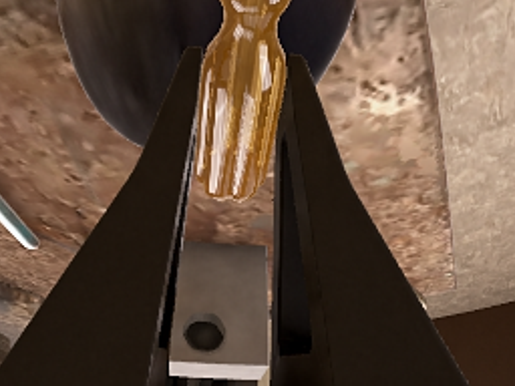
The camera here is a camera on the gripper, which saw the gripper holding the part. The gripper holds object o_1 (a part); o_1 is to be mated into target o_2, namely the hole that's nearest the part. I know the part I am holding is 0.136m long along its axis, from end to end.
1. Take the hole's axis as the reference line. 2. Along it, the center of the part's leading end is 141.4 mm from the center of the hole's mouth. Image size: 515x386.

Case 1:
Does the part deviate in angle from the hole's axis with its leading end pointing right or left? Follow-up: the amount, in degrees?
Right, 1°
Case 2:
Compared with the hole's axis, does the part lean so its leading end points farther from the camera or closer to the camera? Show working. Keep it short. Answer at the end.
If it were straight, the part would be seen about 31° from end-on
It's seen about 35° from end-on
Its tail end leans 35 - 31 = 4° farther from the camera, so its leading end points closer to the camera
Final answer: Closer
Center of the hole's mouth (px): (204, 331)
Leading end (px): (229, 181)
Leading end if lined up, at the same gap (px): (230, 176)
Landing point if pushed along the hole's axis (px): (203, 334)
